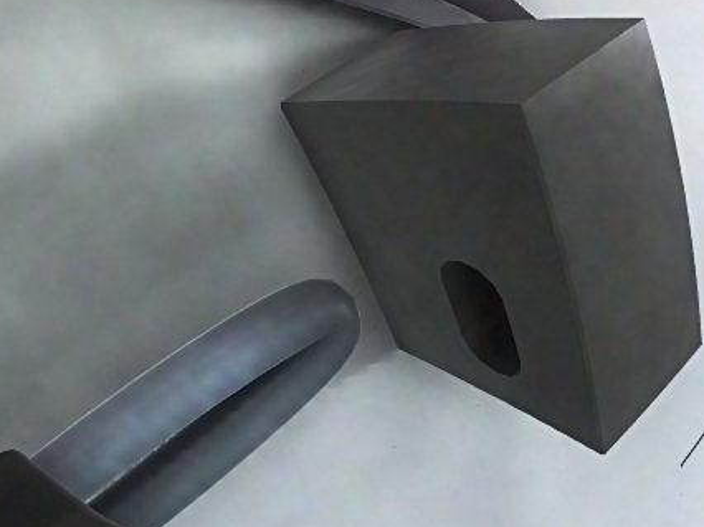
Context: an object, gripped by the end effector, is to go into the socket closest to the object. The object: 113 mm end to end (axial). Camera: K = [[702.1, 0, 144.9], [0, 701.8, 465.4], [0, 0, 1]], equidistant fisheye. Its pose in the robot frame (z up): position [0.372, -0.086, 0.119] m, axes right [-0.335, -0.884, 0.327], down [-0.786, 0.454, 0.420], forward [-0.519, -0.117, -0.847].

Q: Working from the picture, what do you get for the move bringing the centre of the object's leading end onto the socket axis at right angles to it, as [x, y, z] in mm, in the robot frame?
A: [-18.8, -4.3, 0.2]

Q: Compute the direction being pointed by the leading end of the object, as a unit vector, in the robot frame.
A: [0.18, -0.98, -0.05]

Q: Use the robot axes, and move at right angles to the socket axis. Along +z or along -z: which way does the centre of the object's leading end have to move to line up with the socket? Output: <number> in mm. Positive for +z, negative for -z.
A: 0.2

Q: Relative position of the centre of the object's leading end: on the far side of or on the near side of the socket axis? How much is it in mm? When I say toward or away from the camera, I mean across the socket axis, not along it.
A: 11.3 mm to the near side

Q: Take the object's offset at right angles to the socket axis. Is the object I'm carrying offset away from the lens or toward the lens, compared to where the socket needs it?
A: It's offset toward the lens.

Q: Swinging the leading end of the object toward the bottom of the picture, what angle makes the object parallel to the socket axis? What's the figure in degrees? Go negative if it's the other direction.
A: -0.3

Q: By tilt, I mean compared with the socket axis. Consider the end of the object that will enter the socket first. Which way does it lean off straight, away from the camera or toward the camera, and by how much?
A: Away from the camera, 4.1°

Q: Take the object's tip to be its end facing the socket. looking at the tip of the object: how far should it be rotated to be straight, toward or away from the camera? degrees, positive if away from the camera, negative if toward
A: -4.1°

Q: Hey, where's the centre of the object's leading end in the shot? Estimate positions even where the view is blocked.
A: (350, 300)

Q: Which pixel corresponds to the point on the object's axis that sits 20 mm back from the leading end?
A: (247, 378)

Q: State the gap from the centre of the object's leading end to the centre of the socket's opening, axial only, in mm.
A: 21.6

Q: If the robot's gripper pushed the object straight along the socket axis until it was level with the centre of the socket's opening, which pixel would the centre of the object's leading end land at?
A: (446, 224)

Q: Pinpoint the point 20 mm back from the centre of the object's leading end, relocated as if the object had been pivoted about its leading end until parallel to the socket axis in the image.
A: (247, 380)

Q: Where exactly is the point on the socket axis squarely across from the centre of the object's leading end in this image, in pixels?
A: (394, 394)
